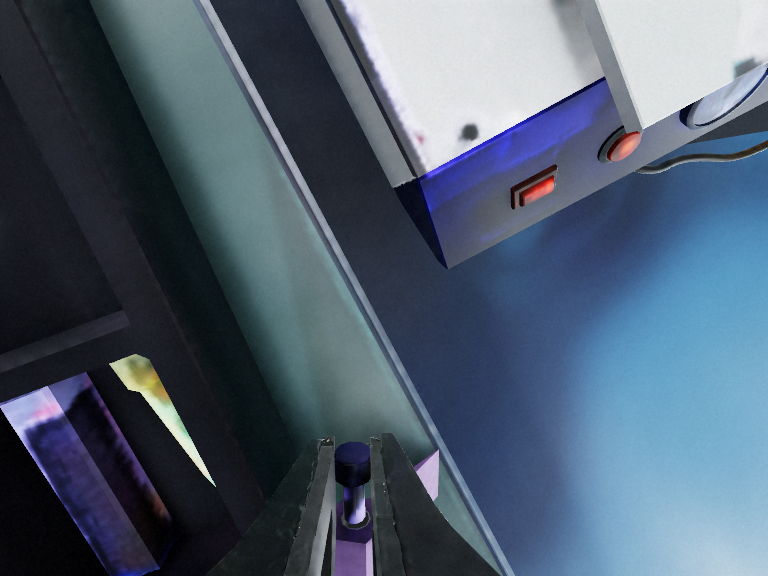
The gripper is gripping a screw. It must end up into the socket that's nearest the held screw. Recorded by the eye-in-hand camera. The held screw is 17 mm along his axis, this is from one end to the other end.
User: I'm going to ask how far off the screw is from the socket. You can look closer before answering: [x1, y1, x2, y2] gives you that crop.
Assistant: [260, 410, 410, 560]
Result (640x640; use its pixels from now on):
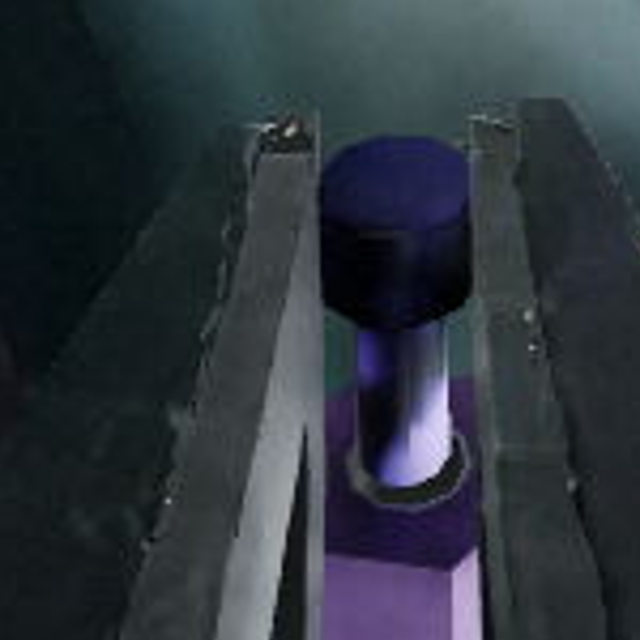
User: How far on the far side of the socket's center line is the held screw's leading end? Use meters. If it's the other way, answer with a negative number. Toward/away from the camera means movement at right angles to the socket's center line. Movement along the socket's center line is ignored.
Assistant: -0.0019
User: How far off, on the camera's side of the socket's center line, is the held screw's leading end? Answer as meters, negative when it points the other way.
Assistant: 0.0019
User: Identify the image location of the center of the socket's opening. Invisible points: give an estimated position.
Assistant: (408, 462)
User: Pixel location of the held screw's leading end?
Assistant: (403, 458)
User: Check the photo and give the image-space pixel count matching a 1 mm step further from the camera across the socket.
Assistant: 13.6
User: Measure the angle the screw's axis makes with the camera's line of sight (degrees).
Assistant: 49°
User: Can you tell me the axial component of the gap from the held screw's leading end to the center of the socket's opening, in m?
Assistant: 0.0019 m
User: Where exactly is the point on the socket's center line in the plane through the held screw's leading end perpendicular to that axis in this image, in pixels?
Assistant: (407, 432)
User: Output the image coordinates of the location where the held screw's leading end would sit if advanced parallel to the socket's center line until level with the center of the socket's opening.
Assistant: (404, 488)
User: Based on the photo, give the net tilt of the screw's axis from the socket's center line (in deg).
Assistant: 1°
